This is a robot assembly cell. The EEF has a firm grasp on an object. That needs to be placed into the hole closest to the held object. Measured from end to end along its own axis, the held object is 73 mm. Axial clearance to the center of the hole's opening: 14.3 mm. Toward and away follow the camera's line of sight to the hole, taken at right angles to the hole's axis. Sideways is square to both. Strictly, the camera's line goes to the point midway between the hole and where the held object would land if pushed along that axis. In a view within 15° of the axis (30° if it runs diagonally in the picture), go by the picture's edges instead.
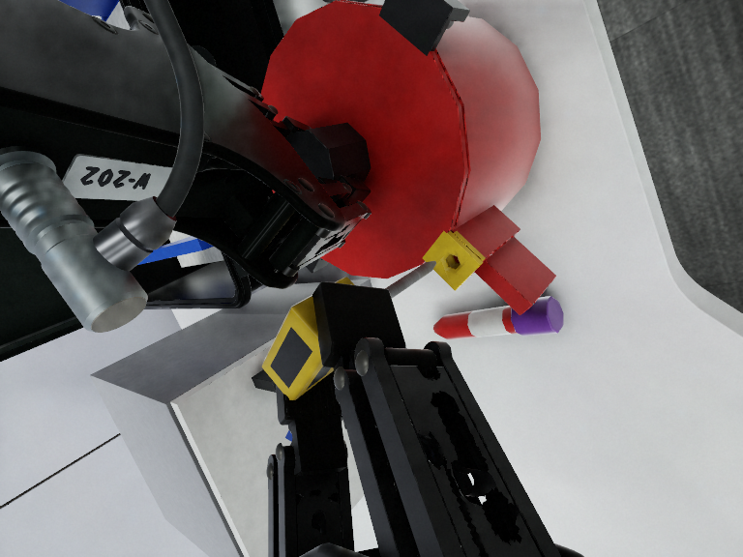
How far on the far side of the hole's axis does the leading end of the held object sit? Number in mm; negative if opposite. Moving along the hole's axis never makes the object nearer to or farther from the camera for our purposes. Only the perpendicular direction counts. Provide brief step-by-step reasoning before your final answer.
Leading end at (435,262), hole at (451,263)
Gap along the axis ≈ 14.3 mm
Pushed straight in, it lands at (453,249)
Its miss has a component of 9.5 px nearer to the camera
Scale that way ≈ 2.06 px/mm
Offset = 9.5 / 2.06 = 4.6 mm
So: -4.6
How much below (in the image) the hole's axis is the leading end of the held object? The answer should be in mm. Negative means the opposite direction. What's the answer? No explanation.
-3.8
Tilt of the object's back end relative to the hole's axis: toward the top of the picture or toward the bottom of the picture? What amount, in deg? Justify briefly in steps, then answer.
Leading end at (435,262)
50 mm back along its center line: (348,319)
If it were straight, that would be at (348,322)
The difference has a component of 1.6 px toward the top of the picture
At about 3.43 px/mm, that's 1.6 / 3.43 = 0.5 mm
Its back end leans asin(0.5 / 50) = 1° that way, so its leading end points toward the bottom of the picture
So: 1° up
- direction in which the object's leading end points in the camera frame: [0.61, -0.36, 0.71]
